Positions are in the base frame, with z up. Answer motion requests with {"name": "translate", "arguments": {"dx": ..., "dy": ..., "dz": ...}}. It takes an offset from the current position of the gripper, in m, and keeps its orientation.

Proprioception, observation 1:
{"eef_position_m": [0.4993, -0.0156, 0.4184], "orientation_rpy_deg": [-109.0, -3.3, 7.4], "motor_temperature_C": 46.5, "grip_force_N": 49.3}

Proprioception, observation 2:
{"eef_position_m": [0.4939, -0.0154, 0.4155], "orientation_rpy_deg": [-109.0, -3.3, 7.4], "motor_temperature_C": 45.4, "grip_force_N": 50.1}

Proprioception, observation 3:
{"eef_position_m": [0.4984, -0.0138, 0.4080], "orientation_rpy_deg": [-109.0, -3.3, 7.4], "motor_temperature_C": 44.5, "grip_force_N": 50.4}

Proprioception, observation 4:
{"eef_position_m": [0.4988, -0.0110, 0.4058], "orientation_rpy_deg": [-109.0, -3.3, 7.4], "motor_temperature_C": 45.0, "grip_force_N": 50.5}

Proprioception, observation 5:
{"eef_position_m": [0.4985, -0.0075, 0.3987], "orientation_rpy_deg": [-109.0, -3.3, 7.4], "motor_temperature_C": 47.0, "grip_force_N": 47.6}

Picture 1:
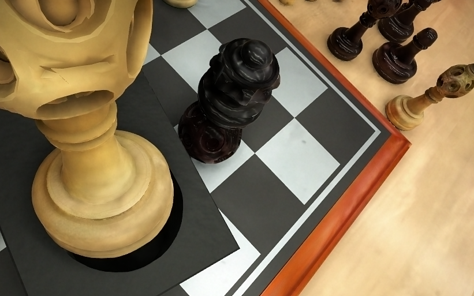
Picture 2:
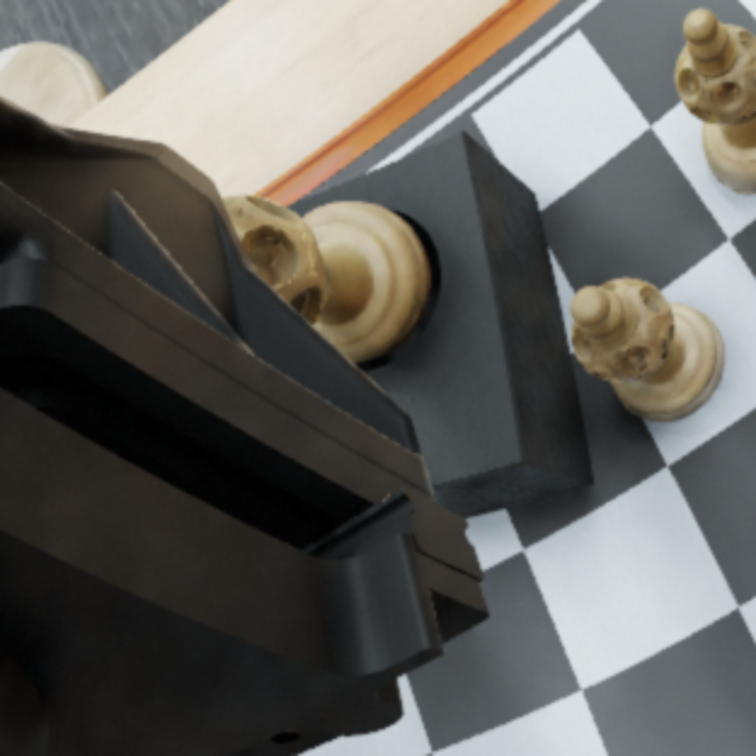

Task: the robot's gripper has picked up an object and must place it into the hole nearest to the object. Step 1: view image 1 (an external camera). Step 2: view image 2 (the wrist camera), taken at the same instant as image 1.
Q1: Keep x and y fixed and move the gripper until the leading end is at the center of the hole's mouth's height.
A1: {"name": "translate", "arguments": {"dx": 0.0000, "dy": 0.0000, "dz": -0.0076}}
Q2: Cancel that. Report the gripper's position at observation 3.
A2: [0.4984, -0.0138, 0.4080]
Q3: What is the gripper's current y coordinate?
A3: -0.0075
